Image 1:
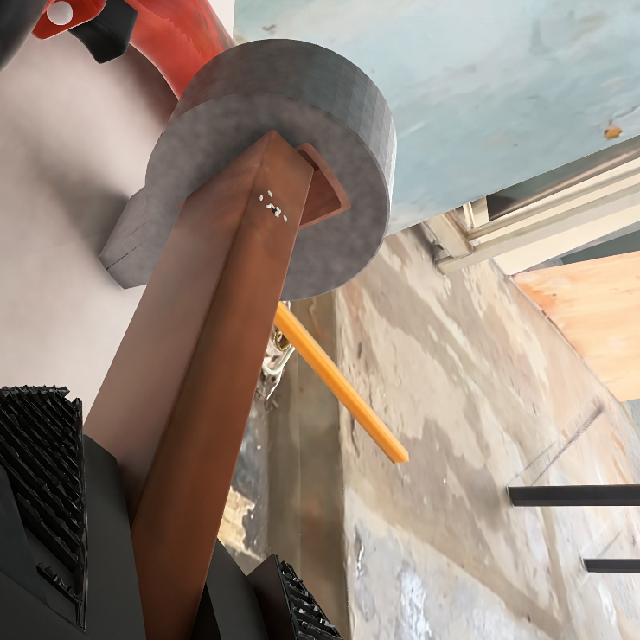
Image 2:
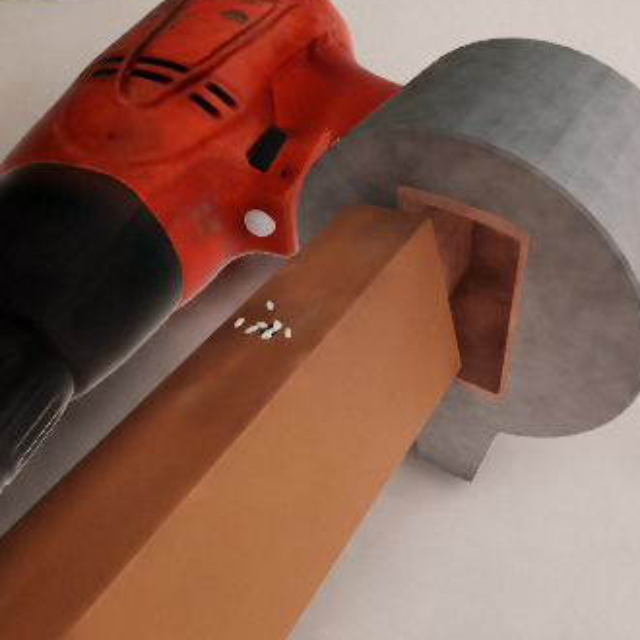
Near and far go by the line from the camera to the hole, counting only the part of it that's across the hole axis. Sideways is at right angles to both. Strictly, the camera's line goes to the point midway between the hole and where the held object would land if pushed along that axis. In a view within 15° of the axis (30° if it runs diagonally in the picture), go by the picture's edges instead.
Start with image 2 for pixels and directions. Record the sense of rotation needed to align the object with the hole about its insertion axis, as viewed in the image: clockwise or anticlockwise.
clockwise
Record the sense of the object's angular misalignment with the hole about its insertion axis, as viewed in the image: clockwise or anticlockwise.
anticlockwise
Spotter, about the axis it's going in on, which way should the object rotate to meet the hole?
Clockwise
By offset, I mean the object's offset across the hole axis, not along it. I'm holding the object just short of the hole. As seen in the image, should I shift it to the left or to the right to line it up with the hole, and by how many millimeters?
To the right, 9.2 mm
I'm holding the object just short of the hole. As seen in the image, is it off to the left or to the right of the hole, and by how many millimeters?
To the left, 9.2 mm
